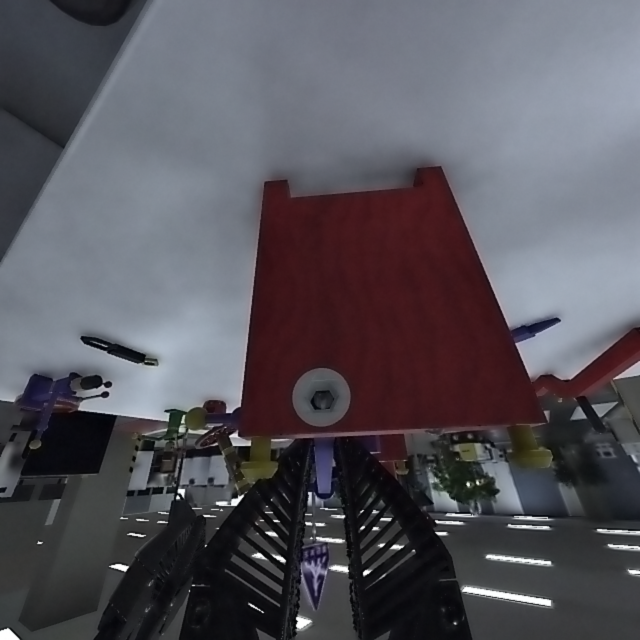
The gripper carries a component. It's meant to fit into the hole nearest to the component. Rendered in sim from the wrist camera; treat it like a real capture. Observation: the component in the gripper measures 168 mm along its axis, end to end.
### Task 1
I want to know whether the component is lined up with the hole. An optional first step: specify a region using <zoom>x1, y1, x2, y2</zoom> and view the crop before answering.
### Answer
<zoom>280, 330, 380, 430</zoom>
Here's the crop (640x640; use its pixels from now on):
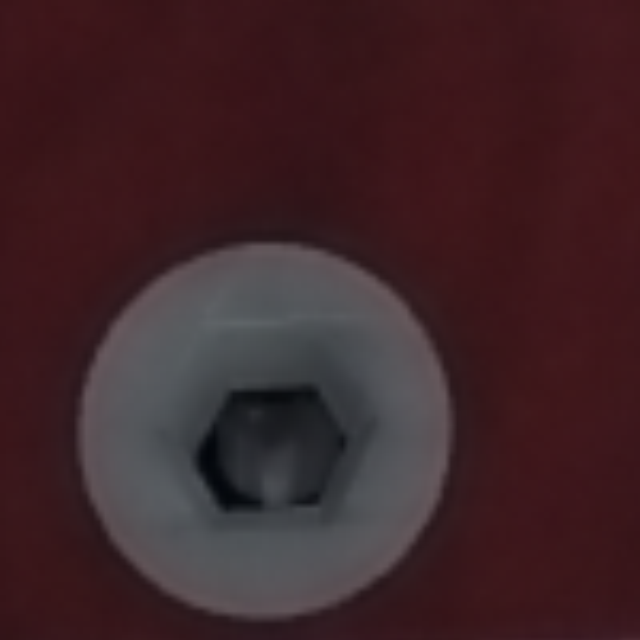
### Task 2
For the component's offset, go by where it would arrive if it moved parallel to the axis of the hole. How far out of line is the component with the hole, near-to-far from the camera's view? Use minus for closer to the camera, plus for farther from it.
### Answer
+4.6 mm
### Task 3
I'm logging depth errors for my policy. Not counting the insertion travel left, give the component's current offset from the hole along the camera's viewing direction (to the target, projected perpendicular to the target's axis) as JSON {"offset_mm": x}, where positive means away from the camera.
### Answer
{"offset_mm": 4.6}
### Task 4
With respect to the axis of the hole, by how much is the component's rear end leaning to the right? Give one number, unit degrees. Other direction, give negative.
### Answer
-6
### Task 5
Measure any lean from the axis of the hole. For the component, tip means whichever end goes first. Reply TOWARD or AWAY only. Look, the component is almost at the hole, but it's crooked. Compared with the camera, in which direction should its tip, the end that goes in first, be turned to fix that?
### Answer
TOWARD
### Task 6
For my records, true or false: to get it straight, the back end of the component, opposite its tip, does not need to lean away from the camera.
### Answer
False
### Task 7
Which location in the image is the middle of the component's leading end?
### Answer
[277, 369]
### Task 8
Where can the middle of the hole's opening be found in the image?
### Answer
[275, 465]
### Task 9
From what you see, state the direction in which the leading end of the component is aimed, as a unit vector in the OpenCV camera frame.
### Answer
[-0.01, -0.66, -0.75]
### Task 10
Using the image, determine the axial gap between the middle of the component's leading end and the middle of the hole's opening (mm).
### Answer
1.4
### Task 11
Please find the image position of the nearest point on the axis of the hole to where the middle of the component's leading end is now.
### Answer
[277, 472]
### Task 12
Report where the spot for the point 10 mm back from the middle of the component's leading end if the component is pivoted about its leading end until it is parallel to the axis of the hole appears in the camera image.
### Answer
[289, 425]
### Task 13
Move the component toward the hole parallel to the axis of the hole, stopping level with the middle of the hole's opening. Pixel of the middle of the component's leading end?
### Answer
[276, 360]
